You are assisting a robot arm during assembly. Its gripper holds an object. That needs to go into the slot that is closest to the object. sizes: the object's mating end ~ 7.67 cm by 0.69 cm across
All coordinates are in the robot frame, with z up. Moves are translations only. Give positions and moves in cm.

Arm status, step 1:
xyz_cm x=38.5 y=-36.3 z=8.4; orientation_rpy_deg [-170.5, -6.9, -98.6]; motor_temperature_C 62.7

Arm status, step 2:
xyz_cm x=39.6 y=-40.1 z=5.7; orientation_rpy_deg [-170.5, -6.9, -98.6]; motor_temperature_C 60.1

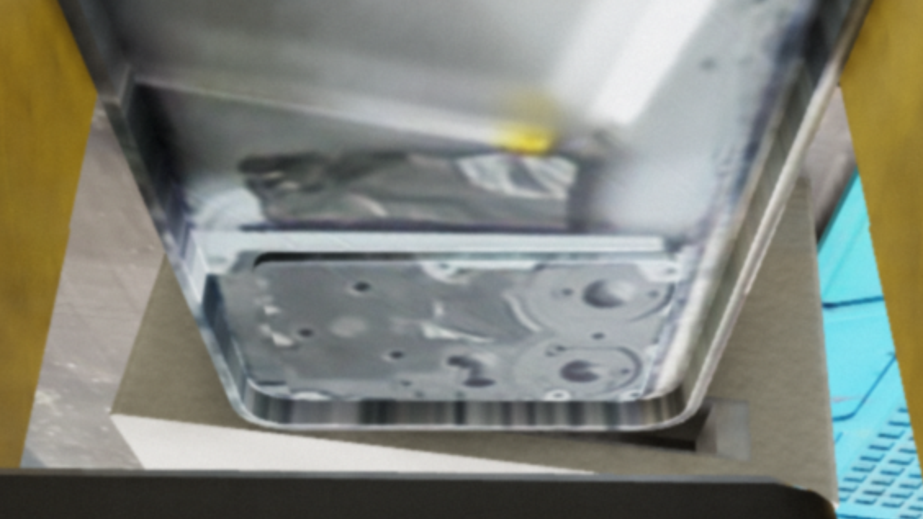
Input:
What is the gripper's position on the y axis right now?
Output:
-40.1
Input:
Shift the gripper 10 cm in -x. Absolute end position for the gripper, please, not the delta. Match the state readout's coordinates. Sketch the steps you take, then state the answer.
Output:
Now at x=39.6 y=-40.1 z=5.7
Move by x=-10.0 y=0.0 z=0.0
x: 39.6 - 10.0 = 29.6
y: -40.1 + 0.0 = -40.1
z: 5.7 + 0.0 = 5.7
Answer: x=29.6 y=-40.1 z=5.7
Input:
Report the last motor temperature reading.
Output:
60.1 C
